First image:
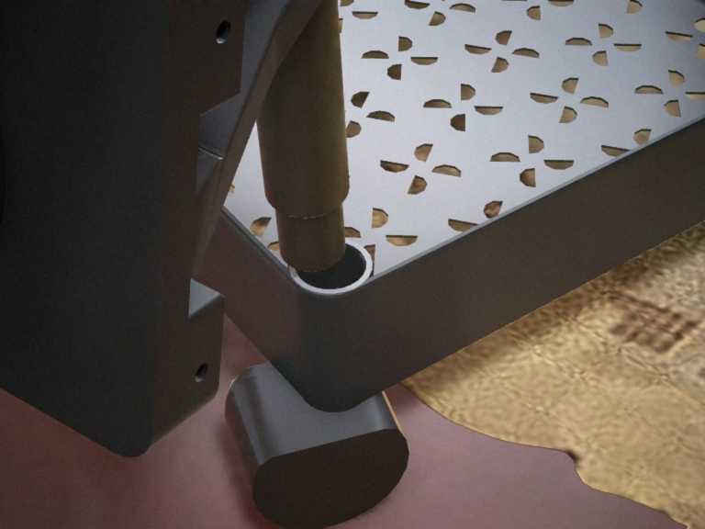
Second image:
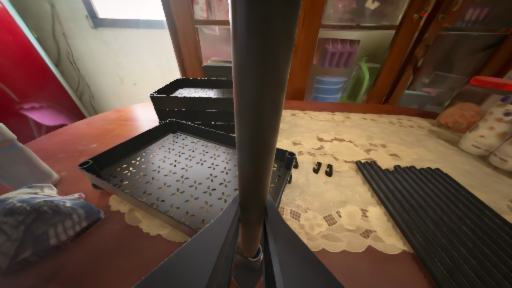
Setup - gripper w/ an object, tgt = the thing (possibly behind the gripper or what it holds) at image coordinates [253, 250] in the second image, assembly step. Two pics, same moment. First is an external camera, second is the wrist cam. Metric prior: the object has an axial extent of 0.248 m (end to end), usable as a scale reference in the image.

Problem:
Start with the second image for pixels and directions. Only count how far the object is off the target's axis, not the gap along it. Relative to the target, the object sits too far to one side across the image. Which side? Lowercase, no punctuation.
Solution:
left
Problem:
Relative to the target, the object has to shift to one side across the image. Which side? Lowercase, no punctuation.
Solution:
right
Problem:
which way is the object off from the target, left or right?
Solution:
left
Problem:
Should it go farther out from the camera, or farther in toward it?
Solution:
Farther out from the camera, 0.9 mm.
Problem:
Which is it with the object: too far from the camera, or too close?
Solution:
Too close to the camera, 0.9 mm.
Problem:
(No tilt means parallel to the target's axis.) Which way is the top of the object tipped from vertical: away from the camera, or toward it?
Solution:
toward
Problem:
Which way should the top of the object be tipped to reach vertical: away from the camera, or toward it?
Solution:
away
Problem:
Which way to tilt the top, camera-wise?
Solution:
Away from the camera.
